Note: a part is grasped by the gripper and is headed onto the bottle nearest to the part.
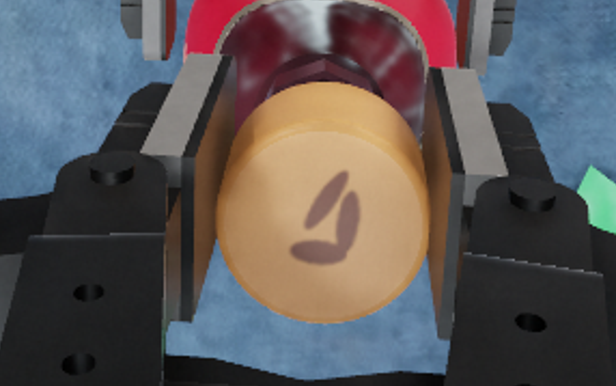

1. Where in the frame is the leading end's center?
x=325, y=176
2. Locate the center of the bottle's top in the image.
x=321, y=139
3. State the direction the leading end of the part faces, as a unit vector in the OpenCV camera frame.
[0.04, -0.16, 0.99]
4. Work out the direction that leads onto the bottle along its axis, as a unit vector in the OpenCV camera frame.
[0.01, -0.03, 1.00]
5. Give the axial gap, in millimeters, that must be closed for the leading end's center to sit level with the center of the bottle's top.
Unclear when looking along the axis: roughly 18 to 38 mm. A look from the side would help.
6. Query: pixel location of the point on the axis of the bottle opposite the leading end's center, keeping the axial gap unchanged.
x=323, y=180
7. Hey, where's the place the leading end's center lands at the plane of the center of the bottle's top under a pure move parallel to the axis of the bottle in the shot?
x=323, y=135
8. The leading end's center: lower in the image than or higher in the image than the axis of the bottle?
higher
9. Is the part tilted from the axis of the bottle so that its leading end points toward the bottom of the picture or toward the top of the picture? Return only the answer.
up
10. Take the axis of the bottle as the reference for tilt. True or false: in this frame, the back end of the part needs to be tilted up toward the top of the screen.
True
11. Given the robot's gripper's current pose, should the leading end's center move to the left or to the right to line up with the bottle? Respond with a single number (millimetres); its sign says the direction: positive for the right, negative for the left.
-0.4
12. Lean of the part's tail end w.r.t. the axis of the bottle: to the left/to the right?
left
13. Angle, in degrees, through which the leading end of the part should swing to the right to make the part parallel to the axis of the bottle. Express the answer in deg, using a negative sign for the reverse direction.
-2
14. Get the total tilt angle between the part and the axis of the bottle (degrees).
8°
